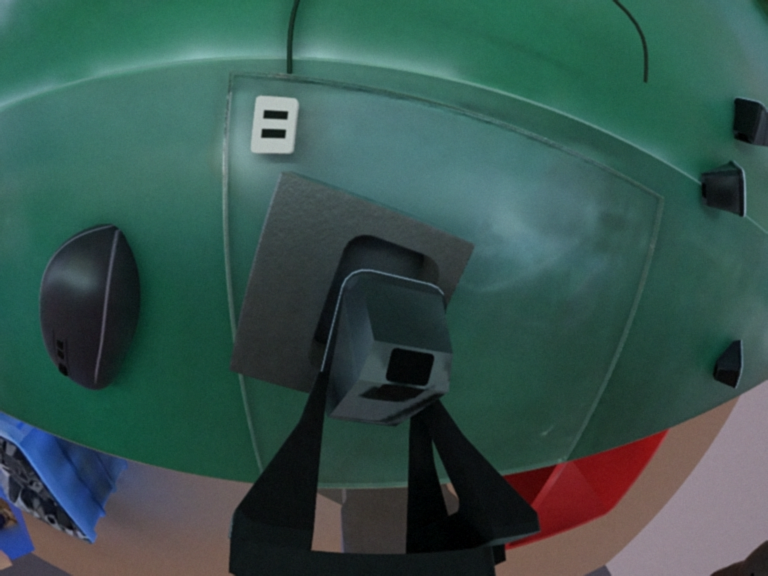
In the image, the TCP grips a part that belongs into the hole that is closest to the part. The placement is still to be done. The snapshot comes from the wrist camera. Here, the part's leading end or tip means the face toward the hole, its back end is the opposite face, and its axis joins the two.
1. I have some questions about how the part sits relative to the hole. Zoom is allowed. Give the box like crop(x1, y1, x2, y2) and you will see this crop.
crop(210, 130, 510, 430)
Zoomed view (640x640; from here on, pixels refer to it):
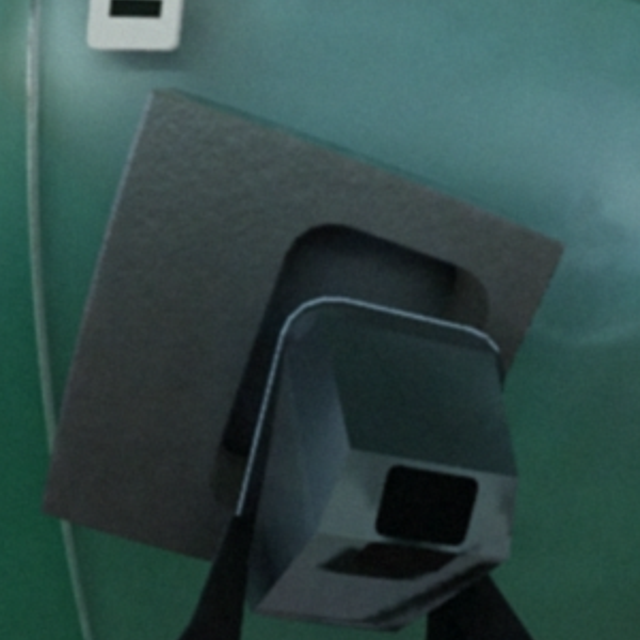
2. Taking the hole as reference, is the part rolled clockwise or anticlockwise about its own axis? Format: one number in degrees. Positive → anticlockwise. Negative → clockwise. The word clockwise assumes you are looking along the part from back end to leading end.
6
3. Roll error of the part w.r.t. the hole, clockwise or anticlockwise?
Anticlockwise
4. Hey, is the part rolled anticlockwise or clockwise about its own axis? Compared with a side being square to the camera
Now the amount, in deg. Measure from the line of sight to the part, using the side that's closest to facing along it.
Clockwise, 25 degrees
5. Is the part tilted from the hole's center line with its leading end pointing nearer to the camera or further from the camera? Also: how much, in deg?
Nearer, 1 degree
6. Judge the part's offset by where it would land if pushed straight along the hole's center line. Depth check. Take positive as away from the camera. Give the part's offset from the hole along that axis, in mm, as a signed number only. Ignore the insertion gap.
+10.5
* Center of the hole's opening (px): [344, 399]
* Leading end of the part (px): [357, 466]
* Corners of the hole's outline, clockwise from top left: [302, 209], [503, 283], [379, 549], [199, 504]
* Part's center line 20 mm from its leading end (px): [369, 523]
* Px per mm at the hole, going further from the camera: 4.2
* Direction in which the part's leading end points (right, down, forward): [-0.12, -0.37, 0.92]
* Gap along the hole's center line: 10.8 mm
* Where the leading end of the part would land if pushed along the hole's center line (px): [351, 441]
